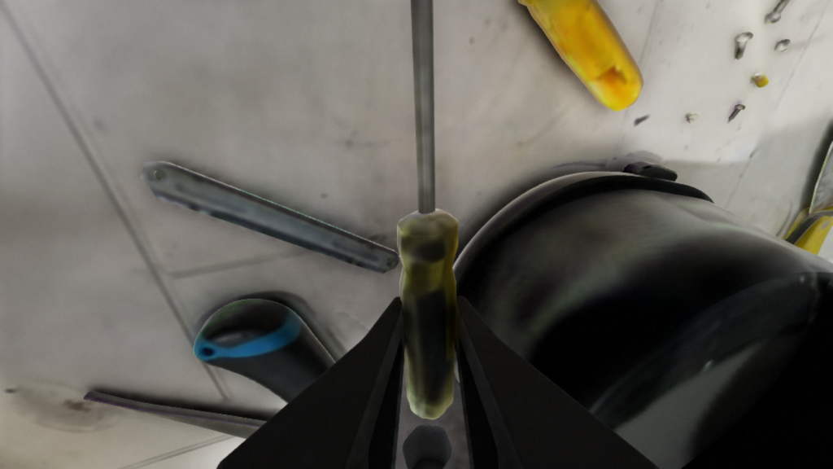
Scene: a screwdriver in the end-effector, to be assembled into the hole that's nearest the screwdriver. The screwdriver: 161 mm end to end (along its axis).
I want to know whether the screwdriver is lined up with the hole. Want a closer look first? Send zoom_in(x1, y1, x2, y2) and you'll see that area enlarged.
zoom_in(330, 239, 560, 469)
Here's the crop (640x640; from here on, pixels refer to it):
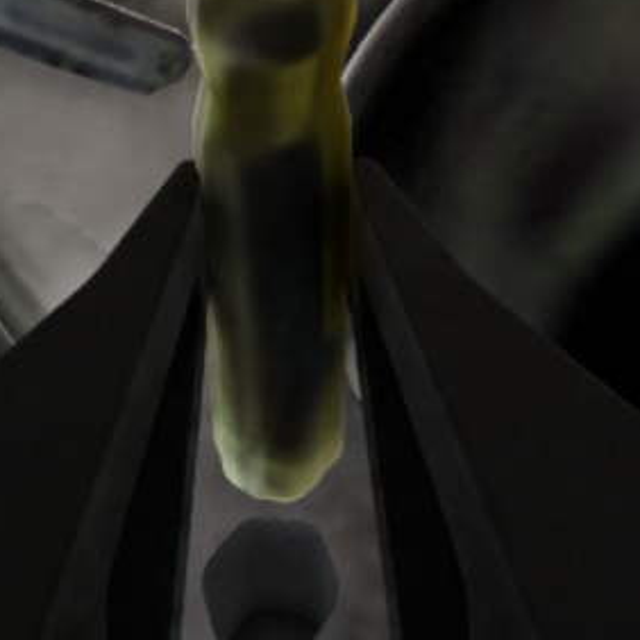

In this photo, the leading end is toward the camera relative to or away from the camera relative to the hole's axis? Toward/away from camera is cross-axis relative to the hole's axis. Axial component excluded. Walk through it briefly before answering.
Leading end at (278, 464), hole at (270, 583)
Gap along the axis ≈ 31.6 mm
Pushed straight in, it lands at (282, 573)
Its miss has a component of 9.3 px away from the camera
Scale that way ≈ 6.29 px/mm
Offset = 9.3 / 6.29 = 1.5 mm
=> away

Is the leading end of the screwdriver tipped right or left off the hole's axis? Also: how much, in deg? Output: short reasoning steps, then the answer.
Leading end at (278, 464)
50 mm back along its center line: (272, 209)
If it were straight, that would be at (269, 230)
The difference has a component of 3.8 px right
At about 7.74 px/mm, that's 3.8 / 7.74 = 0.5 mm
Its rear end leans asin(0.5 / 50) = 1° that way, so its leading end points left
=> left, 1 degree
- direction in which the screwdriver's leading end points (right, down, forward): [0.04, 0.90, 0.43]
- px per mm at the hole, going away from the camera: 6.3
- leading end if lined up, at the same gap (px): (264, 474)
